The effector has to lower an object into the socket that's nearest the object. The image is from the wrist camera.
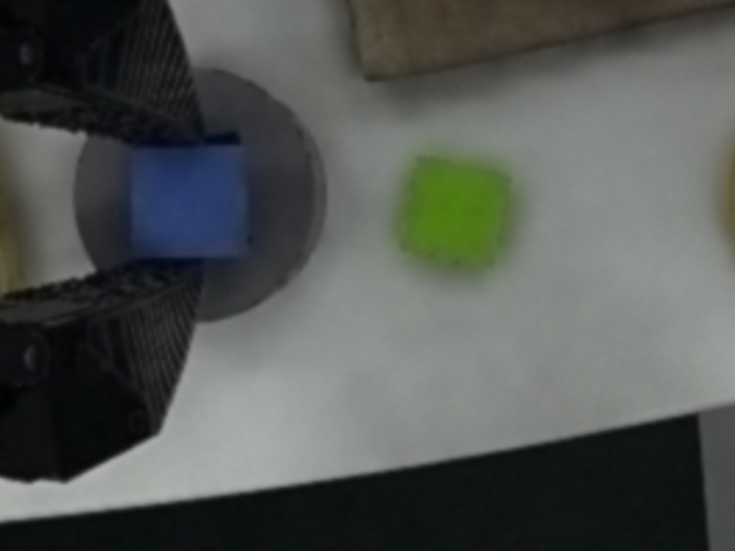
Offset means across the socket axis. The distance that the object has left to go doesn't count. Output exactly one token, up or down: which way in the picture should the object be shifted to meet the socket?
up
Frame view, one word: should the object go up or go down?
up
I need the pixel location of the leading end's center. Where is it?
(196, 201)
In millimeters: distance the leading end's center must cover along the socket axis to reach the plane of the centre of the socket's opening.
Unclear at this size: roughly 0 to 22 mm. A closer look would help.
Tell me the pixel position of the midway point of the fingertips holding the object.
(181, 202)
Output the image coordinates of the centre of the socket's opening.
(189, 195)
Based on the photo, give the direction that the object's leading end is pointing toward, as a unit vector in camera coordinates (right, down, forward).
[-0.05, -0.06, 1.00]
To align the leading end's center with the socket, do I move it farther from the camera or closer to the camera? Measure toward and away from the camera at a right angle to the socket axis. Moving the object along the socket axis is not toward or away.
farther
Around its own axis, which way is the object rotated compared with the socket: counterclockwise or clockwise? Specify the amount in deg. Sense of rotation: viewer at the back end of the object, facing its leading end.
clockwise, 5.5°
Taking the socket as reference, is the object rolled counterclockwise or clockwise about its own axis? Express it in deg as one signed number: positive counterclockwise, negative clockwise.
-5.5
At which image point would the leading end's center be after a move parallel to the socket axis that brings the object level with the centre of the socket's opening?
(204, 202)
